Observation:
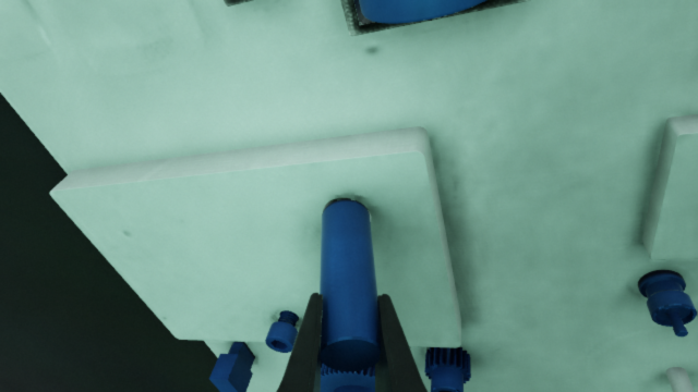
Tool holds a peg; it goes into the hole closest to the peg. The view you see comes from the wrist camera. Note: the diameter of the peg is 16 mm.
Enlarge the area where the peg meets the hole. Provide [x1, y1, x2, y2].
[180, 102, 470, 392]
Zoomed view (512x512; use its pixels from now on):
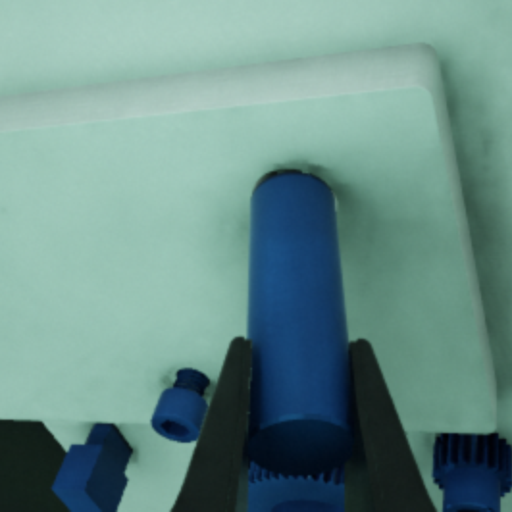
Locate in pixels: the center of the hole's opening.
(294,202)
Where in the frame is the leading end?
(292,202)
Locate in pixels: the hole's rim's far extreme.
(286,230)
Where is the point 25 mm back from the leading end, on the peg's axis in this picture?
(296,306)
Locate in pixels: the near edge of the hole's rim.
(303,171)
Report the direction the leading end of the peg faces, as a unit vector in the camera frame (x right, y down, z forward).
[-0.03, -0.65, 0.76]
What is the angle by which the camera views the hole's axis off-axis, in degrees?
45 degrees
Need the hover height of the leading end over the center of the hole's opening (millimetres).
4.4 mm
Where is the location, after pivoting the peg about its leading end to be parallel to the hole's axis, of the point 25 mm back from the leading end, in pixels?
(262,306)
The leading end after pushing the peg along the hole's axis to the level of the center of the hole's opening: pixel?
(296,186)
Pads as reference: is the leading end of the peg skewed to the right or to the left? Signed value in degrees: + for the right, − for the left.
-1
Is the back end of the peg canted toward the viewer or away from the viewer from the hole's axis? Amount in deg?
Toward, 4 degrees
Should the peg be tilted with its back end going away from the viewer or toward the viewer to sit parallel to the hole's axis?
Away
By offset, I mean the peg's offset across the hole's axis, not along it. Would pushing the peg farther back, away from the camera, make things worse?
No
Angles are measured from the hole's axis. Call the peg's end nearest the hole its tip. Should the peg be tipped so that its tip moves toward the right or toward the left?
Its tip should move toward the right.
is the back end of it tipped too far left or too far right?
right
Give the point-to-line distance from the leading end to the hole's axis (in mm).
4.3 mm
